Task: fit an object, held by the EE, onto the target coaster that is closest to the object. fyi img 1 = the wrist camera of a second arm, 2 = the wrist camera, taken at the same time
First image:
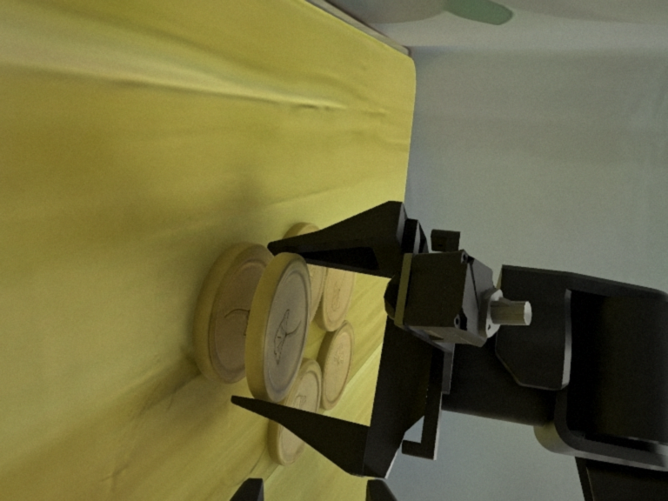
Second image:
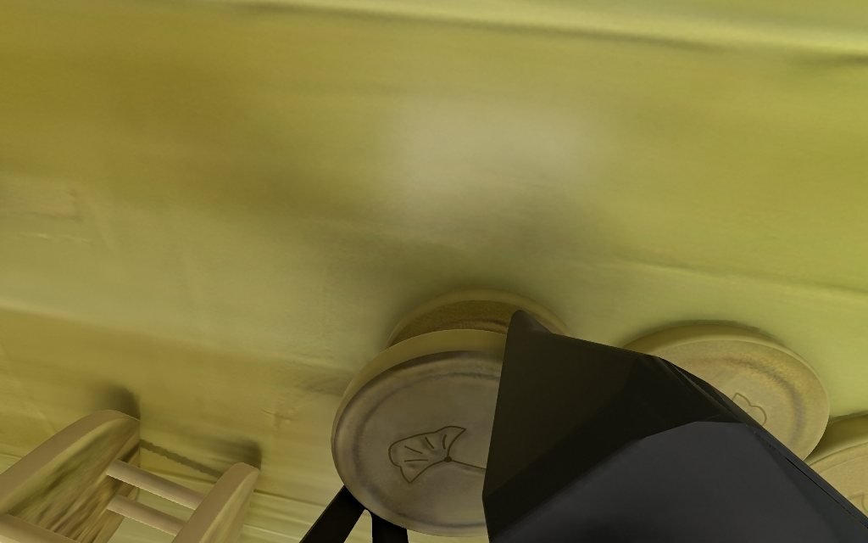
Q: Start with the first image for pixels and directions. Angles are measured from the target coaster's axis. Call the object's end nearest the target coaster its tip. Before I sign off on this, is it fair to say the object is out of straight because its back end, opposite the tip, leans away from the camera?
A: Yes
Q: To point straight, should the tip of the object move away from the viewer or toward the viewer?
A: away
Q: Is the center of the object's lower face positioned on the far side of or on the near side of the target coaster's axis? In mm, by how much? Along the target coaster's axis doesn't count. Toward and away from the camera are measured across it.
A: near side, 5.7 mm
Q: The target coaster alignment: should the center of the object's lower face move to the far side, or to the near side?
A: far side
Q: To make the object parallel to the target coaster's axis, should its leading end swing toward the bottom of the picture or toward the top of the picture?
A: up
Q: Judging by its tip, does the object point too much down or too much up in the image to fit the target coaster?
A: down
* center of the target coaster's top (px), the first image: (247, 313)
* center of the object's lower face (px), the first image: (273, 325)
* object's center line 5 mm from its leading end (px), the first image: (282, 327)
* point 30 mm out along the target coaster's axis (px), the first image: (296, 324)
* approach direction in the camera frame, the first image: [-0.93, -0.15, 0.34]
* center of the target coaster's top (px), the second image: (480, 389)
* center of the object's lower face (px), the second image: (459, 431)
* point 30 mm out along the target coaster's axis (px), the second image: (480, 462)
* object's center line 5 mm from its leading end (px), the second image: (461, 445)
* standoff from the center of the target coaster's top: 20.0 mm
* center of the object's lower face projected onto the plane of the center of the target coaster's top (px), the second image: (462, 388)
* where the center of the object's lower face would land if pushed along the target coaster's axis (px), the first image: (241, 318)
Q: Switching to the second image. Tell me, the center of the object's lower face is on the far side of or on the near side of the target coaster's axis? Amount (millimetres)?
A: 0.0 mm
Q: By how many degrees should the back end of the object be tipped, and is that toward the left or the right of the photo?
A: 7°, toward the left.
